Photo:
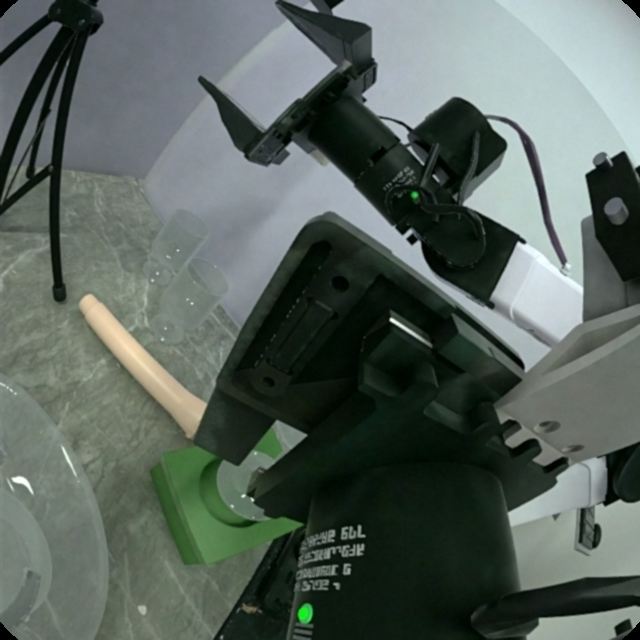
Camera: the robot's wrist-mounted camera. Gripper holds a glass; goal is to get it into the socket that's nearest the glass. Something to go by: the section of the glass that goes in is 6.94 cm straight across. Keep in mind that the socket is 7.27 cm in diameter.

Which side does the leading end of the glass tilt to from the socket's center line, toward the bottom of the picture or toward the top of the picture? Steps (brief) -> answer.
Leading end at [253, 485]
50 mm back along its center line: [276, 463]
If it were straight, that would be at [274, 472]
The difference has a component of 8.7 px toward the top of the picture
At about 1.19 px/mm, that's 8.7 / 1.19 = 7.3 mm
Its tail end leans asin(7.3 / 50) = 8° that way, so its leading end points toward the bottom of the picture
Answer: down
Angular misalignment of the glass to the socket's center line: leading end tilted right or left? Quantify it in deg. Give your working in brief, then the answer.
Leading end at [253, 485]
50 mm back along its center line: [276, 463]
If it were straight, that would be at [274, 472]
The difference has a component of 1.4 px right
At about 1.23 px/mm, that's 1.4 / 1.23 = 1.1 mm
Its tail end leans asin(1.1 / 50) = 1° that way, so its leading end points left
Answer: left, 1°
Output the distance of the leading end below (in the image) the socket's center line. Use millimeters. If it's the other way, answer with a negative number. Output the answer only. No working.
-5.0
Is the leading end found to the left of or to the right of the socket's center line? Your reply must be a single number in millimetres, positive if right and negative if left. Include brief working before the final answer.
Leading end at [253, 485], socket at [238, 489]
Gap along the axis ≈ 8.2 mm
Pushed straight in, it lands at [250, 486]
Its miss has a component of 12.3 px right
Scale that way ≈ 1.07 px/mm
Offset = 12.3 / 1.07 = 11.5 mm
Answer: +11.5
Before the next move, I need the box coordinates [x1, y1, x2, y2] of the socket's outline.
[198, 452, 275, 527]
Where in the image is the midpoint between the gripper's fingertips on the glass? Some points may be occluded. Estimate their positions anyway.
[357, 369]
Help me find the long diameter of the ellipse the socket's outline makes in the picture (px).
80 px
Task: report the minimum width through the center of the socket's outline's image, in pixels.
72 px
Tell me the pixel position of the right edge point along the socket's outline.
[275, 496]
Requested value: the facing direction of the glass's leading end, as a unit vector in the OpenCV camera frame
[-0.51, 0.72, 0.48]
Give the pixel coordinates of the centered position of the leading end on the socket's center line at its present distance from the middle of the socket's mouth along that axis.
[240, 487]
